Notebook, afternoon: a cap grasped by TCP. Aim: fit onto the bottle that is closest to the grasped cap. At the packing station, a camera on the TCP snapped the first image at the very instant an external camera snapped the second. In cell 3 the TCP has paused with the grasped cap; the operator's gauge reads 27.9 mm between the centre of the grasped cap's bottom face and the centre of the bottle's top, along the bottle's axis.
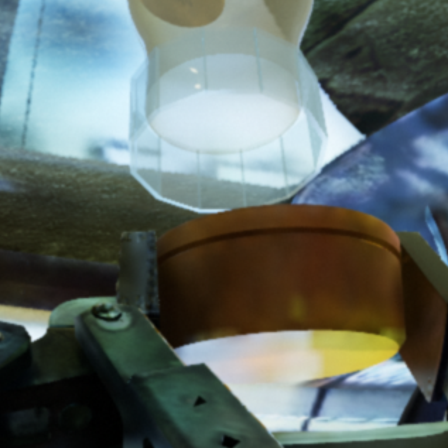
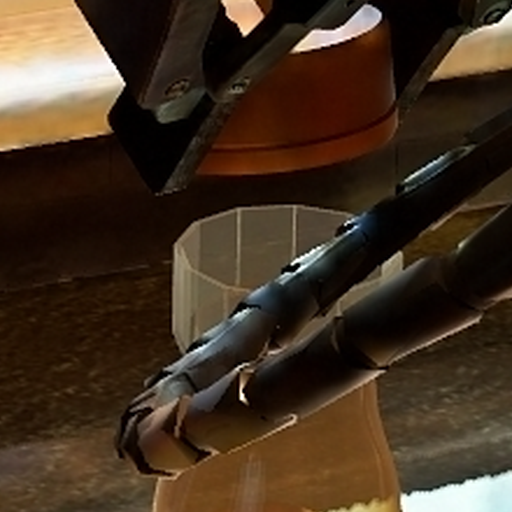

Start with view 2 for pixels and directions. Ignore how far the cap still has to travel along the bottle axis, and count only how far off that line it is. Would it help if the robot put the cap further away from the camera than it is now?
Yes

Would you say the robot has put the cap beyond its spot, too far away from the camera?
No

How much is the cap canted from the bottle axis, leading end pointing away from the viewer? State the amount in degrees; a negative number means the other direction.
-7.5

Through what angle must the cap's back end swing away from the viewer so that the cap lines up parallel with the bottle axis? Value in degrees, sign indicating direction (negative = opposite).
-7.5

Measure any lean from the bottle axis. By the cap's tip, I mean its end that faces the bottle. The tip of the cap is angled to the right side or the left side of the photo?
It is angled to the right side.
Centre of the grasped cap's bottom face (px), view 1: (273, 253)
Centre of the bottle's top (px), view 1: (228, 157)
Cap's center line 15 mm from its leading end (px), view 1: (277, 320)
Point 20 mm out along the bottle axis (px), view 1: (233, 228)
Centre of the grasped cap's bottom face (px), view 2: (269, 139)
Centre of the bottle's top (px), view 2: (288, 250)
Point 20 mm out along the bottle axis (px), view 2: (291, 162)
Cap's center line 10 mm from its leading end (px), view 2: (265, 92)
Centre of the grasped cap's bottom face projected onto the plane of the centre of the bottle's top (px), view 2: (265, 263)
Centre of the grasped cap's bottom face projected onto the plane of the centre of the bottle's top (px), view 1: (263, 151)
